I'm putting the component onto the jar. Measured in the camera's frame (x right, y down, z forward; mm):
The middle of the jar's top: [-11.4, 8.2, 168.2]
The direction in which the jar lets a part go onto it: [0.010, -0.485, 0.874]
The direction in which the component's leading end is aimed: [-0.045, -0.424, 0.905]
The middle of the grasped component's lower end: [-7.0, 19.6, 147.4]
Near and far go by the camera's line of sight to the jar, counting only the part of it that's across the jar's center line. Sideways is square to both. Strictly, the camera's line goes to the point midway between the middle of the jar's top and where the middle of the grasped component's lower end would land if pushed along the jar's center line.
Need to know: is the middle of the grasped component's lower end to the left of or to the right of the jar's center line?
Right

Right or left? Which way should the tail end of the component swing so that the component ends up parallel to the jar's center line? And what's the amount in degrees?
Left, 3 degrees

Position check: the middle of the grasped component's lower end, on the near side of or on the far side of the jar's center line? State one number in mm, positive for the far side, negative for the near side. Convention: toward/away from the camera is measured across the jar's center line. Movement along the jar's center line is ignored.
-1

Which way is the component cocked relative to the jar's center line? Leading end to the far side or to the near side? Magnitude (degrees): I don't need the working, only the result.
Far side, 4 degrees
